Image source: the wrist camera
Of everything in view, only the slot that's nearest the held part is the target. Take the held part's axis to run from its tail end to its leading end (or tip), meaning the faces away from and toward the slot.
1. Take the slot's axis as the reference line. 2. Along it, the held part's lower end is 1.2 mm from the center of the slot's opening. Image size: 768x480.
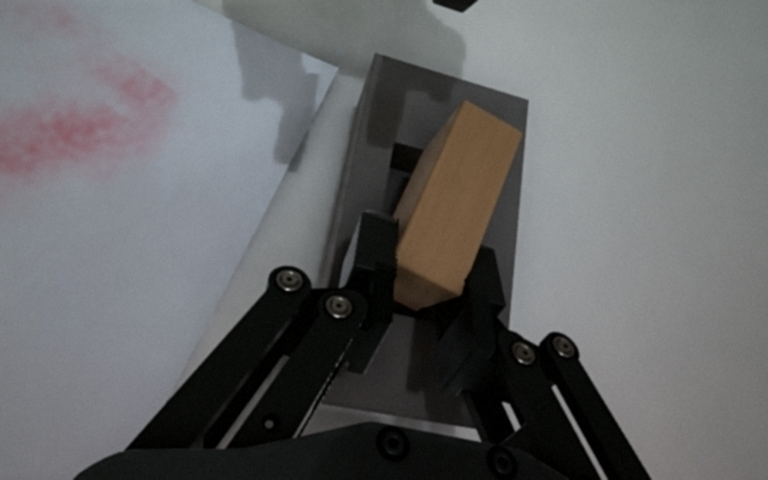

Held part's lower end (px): (420, 226)
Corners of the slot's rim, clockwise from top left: (393, 141), (463, 160), (442, 323), (363, 307)
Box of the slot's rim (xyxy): [363, 141, 463, 323]
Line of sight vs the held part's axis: 25 degrees
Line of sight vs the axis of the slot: 24 degrees
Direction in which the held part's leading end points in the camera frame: [-0.25, 0.25, 0.94]
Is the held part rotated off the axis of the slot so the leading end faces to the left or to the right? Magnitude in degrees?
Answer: 1 degree left
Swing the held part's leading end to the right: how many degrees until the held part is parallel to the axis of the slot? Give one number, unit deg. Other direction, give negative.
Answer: 1
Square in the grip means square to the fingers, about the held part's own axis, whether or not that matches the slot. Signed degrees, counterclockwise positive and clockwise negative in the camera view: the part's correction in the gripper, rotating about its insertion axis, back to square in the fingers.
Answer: 12°
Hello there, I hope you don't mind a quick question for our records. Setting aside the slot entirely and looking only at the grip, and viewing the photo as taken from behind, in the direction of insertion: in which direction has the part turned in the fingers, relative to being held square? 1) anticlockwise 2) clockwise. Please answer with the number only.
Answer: 2
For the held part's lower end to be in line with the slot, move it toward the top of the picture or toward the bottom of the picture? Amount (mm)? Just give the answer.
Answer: 0.3 mm down
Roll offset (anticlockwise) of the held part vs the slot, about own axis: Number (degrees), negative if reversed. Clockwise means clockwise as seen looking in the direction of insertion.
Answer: -14
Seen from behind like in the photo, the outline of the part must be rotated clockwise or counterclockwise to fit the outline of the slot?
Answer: counterclockwise
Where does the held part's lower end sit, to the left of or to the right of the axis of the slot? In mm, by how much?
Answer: 0.5 mm right
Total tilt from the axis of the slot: 1 degree
